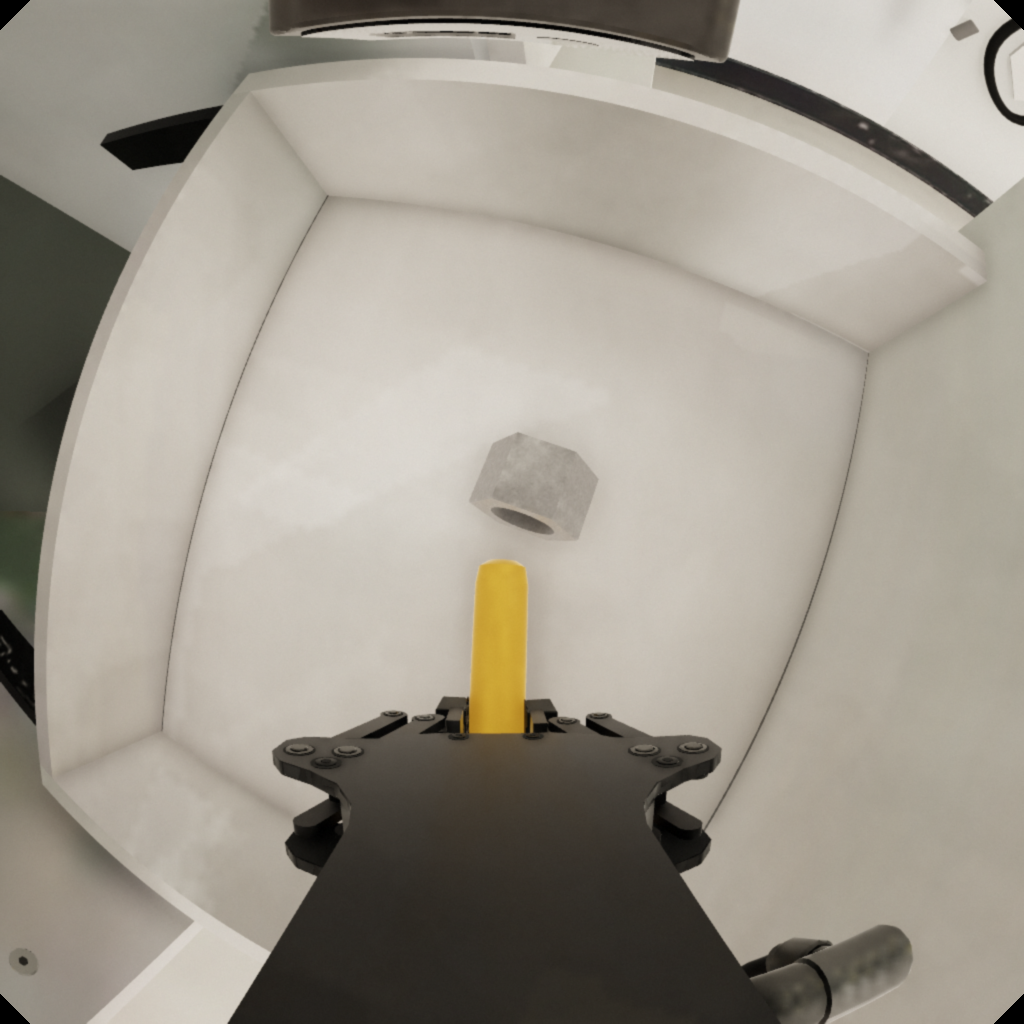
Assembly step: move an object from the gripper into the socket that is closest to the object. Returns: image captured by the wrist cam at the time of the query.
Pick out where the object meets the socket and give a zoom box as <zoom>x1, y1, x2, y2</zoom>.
<zoom>290, 460, 620, 790</zoom>
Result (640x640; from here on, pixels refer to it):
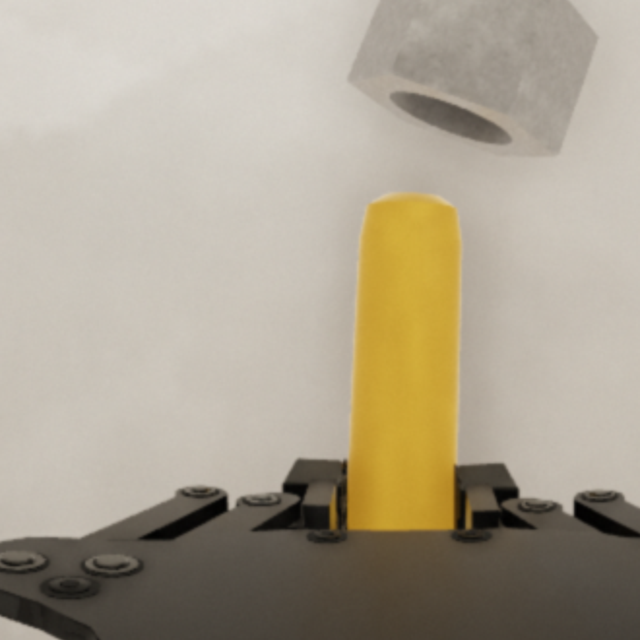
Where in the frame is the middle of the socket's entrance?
(450, 119)
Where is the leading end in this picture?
(412, 196)
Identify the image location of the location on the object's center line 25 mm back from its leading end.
(406, 339)
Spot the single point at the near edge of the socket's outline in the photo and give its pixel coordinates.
(456, 105)
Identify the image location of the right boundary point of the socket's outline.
(511, 142)
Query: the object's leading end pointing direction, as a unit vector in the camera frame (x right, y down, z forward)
[0.03, -0.97, 0.24]
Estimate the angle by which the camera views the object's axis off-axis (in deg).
82
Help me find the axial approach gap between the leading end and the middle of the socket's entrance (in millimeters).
14
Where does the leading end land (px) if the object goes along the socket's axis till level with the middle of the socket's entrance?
(440, 122)
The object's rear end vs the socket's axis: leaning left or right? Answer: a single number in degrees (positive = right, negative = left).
19
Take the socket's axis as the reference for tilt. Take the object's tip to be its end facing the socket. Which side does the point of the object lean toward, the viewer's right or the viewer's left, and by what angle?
The viewer's left, 19°
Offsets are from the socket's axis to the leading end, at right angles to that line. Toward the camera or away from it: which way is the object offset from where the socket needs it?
Away
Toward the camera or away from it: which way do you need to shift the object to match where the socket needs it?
Toward
